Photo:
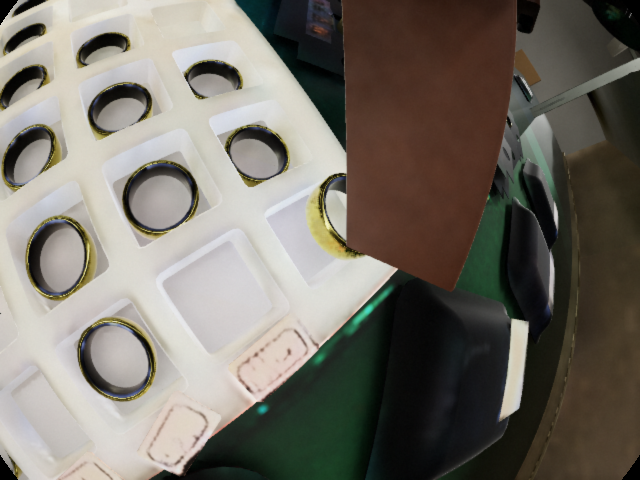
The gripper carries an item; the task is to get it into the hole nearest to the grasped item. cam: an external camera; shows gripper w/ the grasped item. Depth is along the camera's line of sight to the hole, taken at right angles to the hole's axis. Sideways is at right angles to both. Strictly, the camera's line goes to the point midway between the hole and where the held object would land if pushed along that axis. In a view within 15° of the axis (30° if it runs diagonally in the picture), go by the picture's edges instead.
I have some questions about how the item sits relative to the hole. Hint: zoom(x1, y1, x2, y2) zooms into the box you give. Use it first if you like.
zoom(210, 120, 430, 340)
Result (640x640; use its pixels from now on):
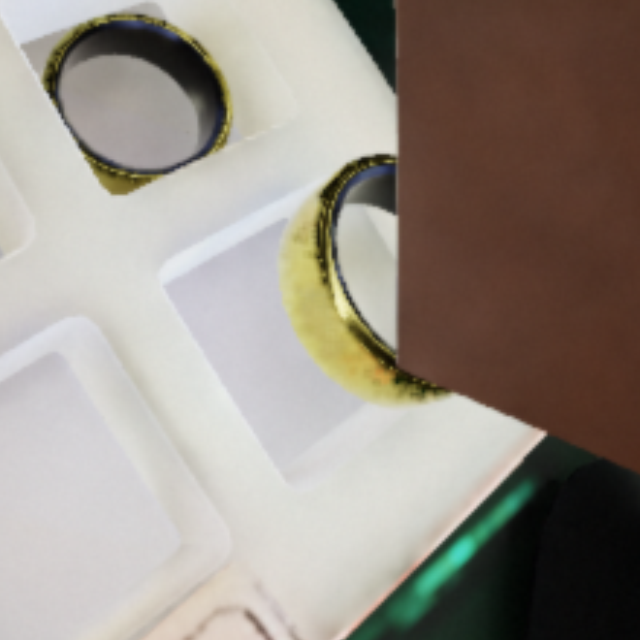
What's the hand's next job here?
Tilt the item's back end 4° toward the bottom of the picture and 5° to the near side, pivoting on its leading end. Then slide it straight in.
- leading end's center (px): (380, 294)
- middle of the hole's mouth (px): (319, 323)
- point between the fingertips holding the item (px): (593, 355)
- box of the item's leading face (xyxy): [274, 186, 470, 410]
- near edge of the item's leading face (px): (291, 335)
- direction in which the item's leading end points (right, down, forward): [-0.53, 0.31, 0.79]
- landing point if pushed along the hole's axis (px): (320, 322)
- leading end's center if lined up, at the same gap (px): (380, 294)
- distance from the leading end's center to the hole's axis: 0 mm
